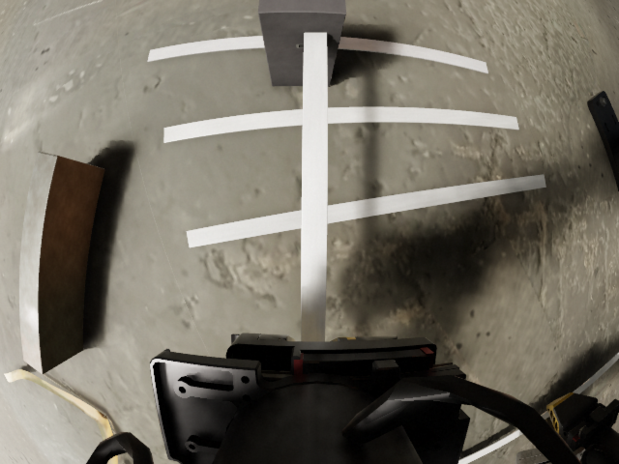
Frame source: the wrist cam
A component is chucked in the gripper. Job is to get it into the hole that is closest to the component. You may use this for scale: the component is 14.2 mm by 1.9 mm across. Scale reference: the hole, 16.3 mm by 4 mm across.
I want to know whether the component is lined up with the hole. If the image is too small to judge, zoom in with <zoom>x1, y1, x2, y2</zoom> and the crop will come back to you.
<zoom>260, 0, 360, 100</zoom>
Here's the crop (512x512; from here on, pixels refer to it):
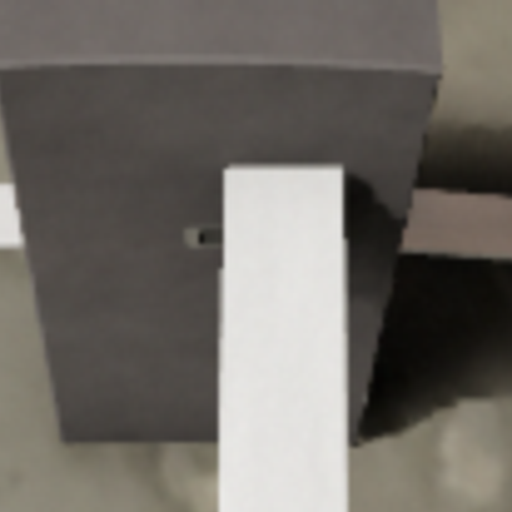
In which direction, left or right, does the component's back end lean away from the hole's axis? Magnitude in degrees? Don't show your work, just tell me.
0.5° left
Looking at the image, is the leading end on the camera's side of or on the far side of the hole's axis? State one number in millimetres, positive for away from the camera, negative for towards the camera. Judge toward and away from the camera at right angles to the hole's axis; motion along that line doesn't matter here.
-15.7
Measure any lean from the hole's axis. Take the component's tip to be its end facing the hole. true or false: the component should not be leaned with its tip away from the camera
false
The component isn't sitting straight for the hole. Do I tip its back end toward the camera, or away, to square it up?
Toward
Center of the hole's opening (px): (262, 238)
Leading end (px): (284, 171)
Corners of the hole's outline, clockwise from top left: (199, 228), (326, 231), (324, 248), (199, 245)
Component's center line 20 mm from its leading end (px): (284, 306)
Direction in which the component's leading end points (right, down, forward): [0.01, -1.00, -0.08]
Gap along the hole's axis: 0.6 mm
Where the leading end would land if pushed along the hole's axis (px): (284, 168)
